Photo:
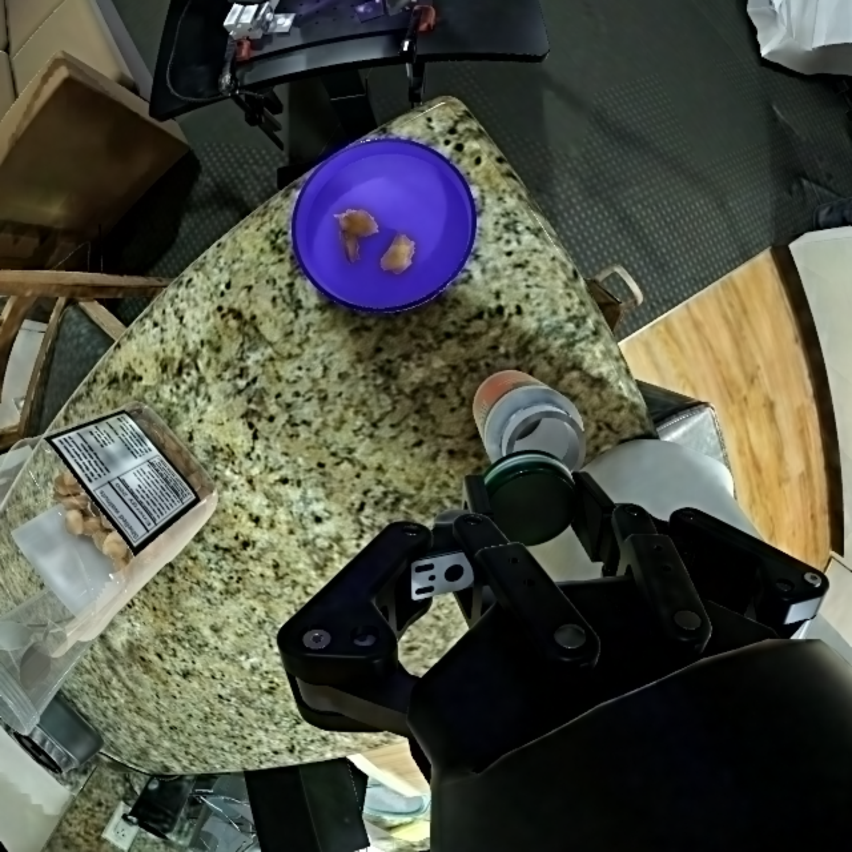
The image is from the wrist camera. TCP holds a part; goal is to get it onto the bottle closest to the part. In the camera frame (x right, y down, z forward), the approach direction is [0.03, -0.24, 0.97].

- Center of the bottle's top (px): (546, 451)
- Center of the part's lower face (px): (524, 490)
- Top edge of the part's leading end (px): (530, 449)
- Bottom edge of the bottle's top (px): (543, 491)
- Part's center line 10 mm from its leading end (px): (529, 505)
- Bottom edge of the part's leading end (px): (519, 526)
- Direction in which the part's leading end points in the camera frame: [0.02, -0.46, 0.89]
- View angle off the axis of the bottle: 23°
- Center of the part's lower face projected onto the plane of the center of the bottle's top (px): (517, 475)
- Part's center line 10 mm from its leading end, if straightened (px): (529, 500)

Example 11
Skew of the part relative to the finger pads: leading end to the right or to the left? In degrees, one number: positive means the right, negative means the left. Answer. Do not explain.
0

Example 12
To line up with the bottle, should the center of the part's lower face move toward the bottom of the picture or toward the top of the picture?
Up

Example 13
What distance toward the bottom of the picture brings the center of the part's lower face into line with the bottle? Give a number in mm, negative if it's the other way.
-11.1

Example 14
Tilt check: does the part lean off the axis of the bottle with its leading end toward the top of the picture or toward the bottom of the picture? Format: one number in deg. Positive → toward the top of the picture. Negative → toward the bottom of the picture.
+14

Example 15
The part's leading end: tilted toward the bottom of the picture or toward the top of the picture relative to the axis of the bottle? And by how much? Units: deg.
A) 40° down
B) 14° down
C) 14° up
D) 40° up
C
